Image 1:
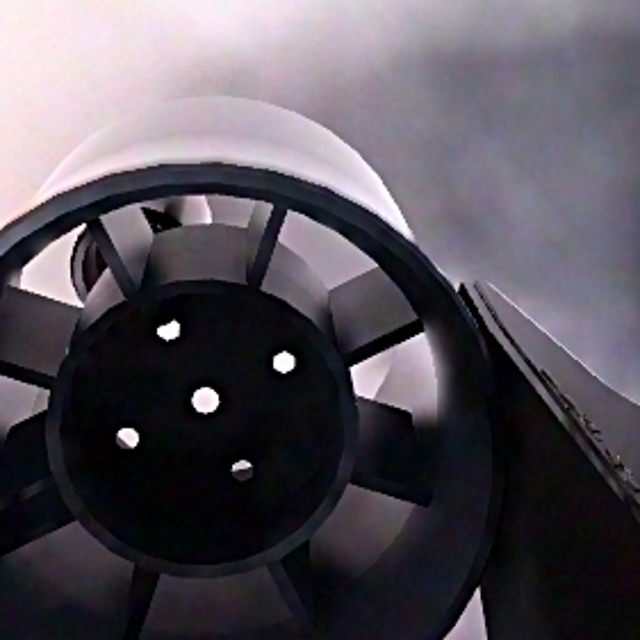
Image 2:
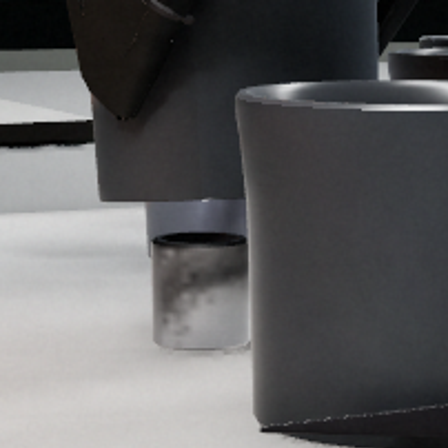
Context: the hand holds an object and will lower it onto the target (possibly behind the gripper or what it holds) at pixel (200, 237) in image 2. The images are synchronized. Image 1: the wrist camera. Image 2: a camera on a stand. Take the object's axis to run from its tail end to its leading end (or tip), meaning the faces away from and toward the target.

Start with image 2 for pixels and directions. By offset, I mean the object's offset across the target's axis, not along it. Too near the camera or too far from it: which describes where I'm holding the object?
Too far from it.
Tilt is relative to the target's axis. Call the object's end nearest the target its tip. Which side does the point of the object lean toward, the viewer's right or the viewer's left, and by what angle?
The viewer's right, 3°
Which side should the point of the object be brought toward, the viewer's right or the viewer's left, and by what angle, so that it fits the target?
The viewer's left, 3°
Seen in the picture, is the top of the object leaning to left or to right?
left
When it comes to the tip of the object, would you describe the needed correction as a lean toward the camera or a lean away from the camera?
Away
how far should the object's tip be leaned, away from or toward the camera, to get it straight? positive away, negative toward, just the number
+5°
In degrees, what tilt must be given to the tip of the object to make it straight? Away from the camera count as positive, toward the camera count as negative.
+5°
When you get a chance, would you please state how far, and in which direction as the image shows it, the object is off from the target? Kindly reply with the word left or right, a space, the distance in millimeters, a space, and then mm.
right 7.6 mm
